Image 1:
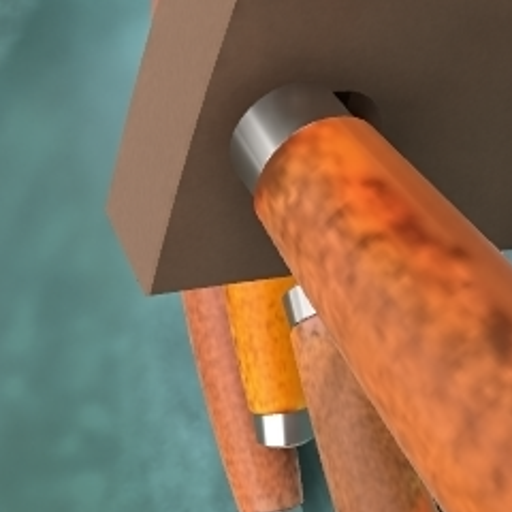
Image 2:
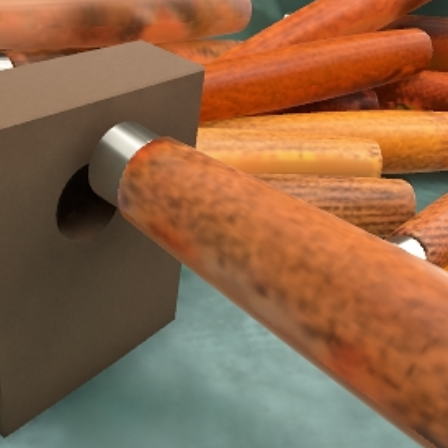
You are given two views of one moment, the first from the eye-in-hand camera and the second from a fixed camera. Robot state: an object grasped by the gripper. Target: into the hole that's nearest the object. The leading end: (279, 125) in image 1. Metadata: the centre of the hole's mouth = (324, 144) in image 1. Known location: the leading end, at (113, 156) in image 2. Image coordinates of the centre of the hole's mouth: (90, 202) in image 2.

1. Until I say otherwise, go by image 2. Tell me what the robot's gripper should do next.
Tilt the object's rear end 3 deg toward the top of the picture and 2 deg to the near side, pivoting on its leading end. Shift the object 11.3 mm toward the bottom of the picture and 2.5 mm to the far side. Then guide it straight in.
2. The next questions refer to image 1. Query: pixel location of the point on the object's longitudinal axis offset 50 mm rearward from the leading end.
(480, 379)
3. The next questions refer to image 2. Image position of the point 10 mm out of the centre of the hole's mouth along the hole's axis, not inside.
(122, 221)
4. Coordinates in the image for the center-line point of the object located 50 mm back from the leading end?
(299, 272)
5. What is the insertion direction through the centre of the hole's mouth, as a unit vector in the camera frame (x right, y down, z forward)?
[-0.78, -0.48, 0.39]
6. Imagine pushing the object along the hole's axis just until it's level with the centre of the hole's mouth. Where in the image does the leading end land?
(107, 153)
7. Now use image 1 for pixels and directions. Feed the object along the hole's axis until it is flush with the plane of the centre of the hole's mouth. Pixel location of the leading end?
(274, 118)
